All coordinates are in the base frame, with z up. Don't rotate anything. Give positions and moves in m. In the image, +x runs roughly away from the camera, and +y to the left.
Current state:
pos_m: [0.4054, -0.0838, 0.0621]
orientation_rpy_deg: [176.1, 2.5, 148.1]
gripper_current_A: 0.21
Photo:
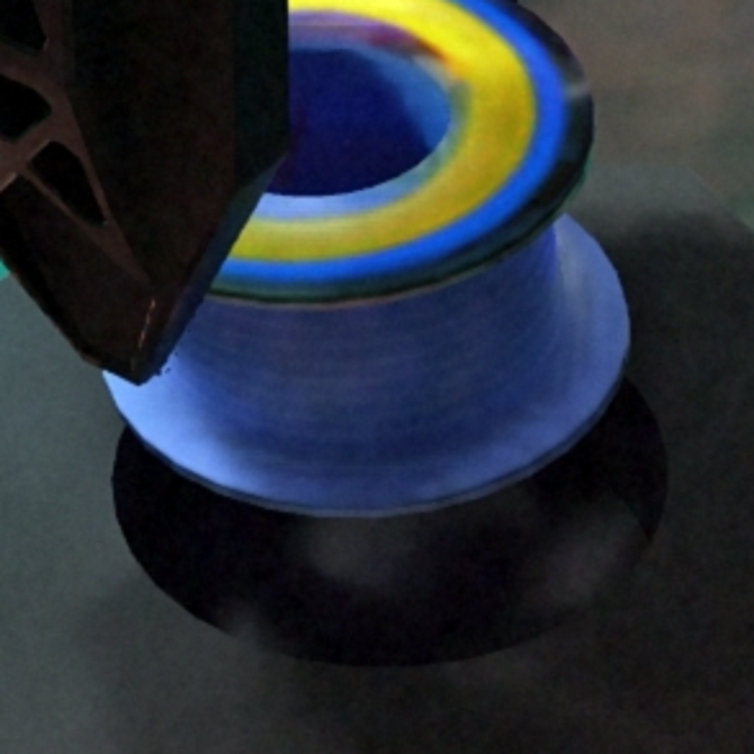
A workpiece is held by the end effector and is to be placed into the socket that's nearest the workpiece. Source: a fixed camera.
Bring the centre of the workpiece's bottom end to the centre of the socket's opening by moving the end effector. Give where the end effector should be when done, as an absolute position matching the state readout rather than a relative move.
[0.3915, -0.0861, 0.0604]
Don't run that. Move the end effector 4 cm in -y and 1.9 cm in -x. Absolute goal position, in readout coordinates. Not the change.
[0.3864, -0.1238, 0.0621]
